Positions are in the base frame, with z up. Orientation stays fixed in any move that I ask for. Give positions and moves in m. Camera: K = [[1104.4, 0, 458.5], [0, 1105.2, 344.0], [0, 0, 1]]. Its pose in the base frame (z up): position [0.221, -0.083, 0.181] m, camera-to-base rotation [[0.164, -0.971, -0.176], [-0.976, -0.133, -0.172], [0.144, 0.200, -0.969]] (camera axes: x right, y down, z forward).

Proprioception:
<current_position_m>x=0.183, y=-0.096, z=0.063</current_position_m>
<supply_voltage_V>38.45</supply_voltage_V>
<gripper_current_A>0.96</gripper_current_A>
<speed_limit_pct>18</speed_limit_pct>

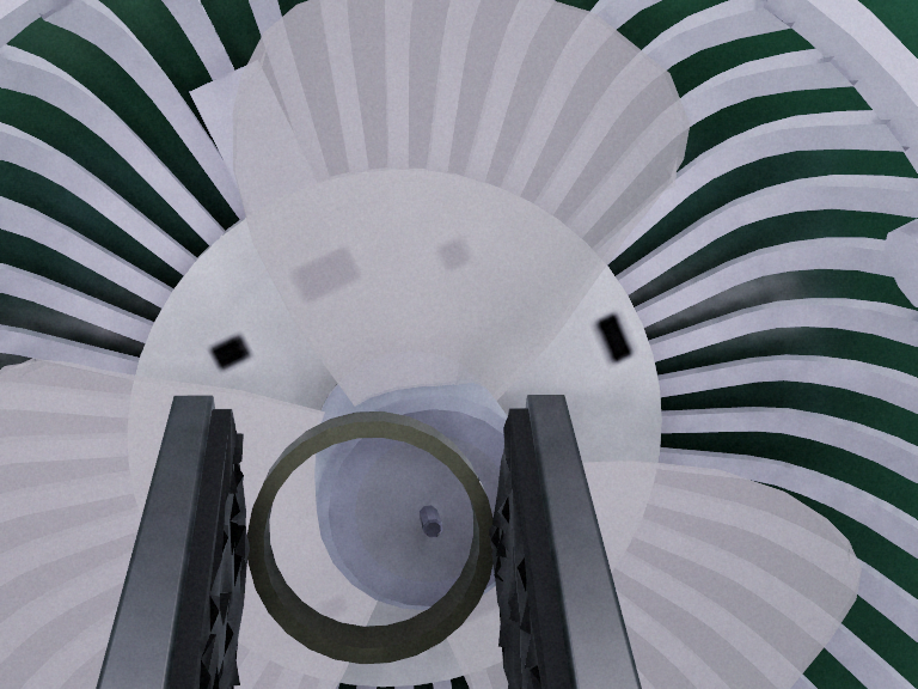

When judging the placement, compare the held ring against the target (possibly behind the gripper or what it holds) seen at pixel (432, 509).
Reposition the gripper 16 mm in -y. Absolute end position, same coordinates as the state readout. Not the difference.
x=0.183, y=-0.112, z=0.063
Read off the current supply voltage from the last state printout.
38.45 V
